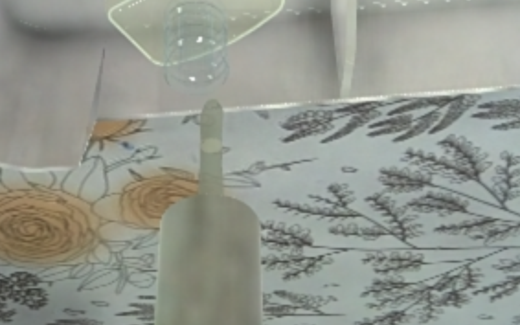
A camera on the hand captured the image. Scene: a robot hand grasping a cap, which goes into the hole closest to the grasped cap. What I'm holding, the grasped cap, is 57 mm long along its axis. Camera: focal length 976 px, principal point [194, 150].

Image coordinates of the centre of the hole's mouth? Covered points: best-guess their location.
[196, 76]
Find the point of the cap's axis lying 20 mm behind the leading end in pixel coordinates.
[210, 191]
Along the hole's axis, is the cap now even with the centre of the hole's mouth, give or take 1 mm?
no
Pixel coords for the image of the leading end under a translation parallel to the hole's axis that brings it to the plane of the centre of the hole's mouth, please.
[211, 86]
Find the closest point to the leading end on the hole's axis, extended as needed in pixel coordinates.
[196, 92]
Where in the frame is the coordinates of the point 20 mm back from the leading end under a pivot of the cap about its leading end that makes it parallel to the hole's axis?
[213, 196]
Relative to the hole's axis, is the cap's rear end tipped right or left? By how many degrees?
1 deg left
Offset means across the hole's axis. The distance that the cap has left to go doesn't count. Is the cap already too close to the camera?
No
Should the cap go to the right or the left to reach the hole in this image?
The left
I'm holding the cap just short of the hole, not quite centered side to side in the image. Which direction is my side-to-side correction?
Leftward.
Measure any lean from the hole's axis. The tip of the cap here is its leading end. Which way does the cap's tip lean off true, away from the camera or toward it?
Away
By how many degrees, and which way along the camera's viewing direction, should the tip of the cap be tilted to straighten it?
4° toward the camera
